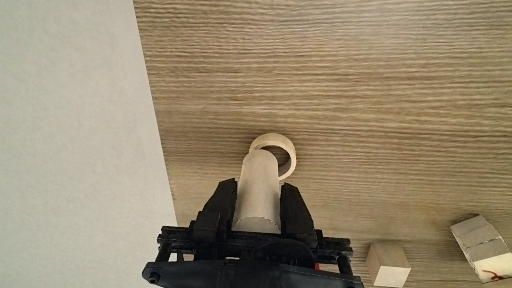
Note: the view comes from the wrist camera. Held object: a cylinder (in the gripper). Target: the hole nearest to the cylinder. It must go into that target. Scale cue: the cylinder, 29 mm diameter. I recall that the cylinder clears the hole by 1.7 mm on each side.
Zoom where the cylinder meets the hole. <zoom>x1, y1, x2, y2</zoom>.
<zoom>160, 90, 350, 280</zoom>
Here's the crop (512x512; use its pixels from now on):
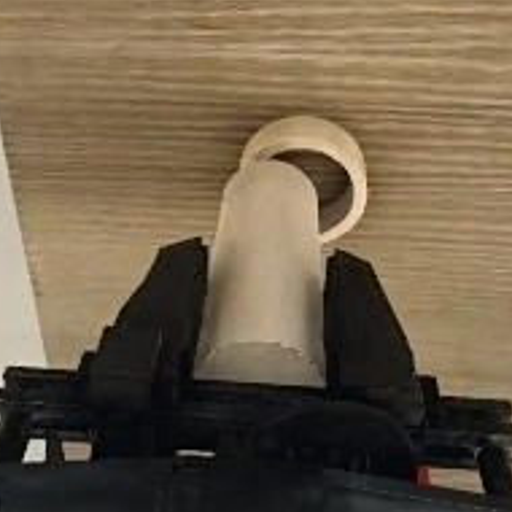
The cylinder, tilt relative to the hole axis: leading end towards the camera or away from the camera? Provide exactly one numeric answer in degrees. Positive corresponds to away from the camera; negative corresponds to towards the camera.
7
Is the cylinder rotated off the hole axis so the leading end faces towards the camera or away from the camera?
away
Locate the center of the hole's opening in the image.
[301, 194]
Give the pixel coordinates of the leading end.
[270, 202]
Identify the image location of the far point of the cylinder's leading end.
[268, 243]
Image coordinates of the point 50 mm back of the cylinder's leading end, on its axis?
[264, 291]
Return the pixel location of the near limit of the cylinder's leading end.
[272, 159]
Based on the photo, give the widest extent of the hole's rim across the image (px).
105 px
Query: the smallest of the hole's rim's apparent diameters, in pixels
87 px
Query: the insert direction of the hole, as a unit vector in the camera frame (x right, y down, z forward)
[0.06, -0.50, 0.87]
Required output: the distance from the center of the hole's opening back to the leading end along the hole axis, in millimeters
5 mm
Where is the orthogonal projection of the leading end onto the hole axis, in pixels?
[301, 203]
